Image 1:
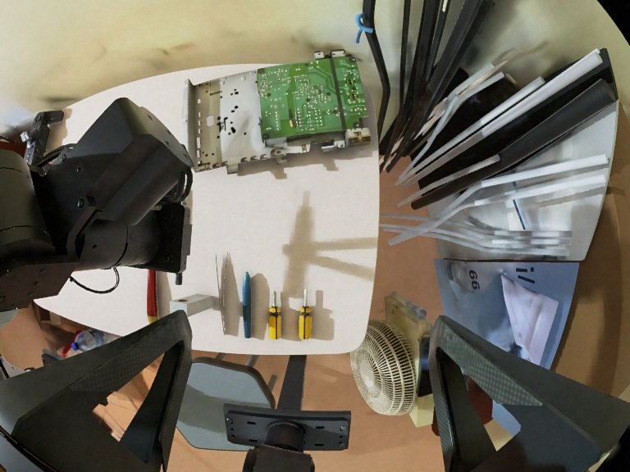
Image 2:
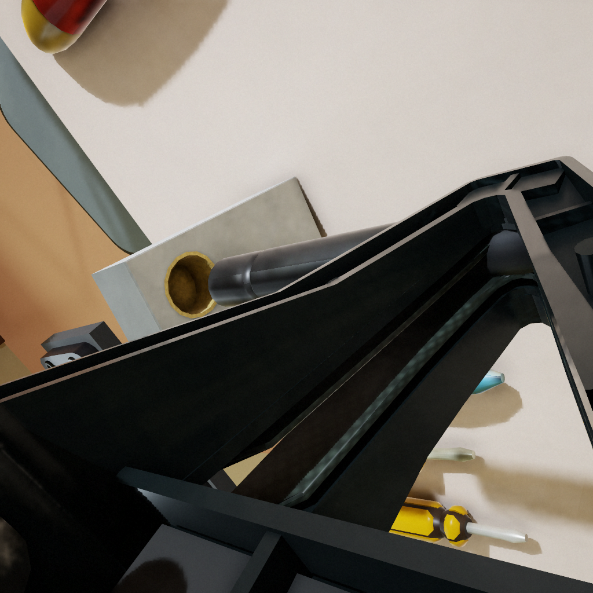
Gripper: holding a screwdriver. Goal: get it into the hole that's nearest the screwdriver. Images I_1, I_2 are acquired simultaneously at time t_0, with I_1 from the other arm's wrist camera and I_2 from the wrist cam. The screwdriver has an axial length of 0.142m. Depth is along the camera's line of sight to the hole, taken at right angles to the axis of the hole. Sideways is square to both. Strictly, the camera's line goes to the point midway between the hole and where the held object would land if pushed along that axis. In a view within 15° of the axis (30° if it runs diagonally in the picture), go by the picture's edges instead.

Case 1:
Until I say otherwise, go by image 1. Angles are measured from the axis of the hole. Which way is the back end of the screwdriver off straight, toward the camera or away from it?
Toward the camera, by 3°.
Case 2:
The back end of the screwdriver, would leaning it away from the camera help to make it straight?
Yes
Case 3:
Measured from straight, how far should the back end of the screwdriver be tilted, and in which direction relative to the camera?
3°, away from the camera
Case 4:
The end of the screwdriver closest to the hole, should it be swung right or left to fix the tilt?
It should be swung right.
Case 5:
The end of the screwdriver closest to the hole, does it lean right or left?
It leans left.
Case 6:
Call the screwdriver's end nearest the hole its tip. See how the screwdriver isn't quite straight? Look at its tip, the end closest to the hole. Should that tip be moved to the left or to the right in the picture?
Right
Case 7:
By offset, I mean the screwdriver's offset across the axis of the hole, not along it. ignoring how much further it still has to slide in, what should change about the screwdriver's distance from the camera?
make it farther
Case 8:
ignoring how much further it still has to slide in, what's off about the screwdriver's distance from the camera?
it's too close
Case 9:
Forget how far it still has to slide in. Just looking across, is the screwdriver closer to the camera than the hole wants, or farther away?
closer
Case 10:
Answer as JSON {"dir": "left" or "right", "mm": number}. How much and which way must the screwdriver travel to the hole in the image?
{"dir": "right", "mm": 5.8}
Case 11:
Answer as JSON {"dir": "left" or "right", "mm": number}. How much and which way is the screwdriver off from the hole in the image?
{"dir": "left", "mm": 5.8}
